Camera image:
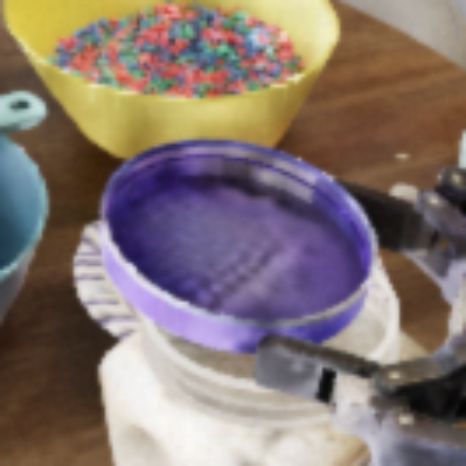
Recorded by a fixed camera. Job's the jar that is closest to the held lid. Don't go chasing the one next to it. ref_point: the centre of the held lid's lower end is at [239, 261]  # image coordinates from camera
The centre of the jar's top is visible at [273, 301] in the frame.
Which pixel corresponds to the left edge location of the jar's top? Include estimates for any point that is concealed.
[140, 297]

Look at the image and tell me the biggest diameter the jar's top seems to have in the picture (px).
258 px

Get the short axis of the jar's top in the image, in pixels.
160 px

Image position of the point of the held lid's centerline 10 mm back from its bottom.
[242, 240]

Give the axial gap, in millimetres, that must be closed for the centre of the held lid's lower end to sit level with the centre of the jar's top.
14.4 mm

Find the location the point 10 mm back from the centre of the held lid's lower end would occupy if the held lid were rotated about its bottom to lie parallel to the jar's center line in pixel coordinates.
[238, 238]

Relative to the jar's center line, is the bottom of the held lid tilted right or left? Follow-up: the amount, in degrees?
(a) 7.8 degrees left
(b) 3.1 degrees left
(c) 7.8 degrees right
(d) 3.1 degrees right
a

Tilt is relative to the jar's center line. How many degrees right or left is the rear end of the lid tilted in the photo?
7.8° right.

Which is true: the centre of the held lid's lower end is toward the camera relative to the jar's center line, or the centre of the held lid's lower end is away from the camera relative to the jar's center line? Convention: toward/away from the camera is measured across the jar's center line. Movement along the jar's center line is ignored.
away

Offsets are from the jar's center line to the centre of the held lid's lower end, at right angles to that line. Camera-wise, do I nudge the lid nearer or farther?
nearer

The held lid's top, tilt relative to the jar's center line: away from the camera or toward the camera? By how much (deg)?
toward, 4.6 degrees

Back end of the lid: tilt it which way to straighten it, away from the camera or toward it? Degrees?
Away from the camera, 4.6°
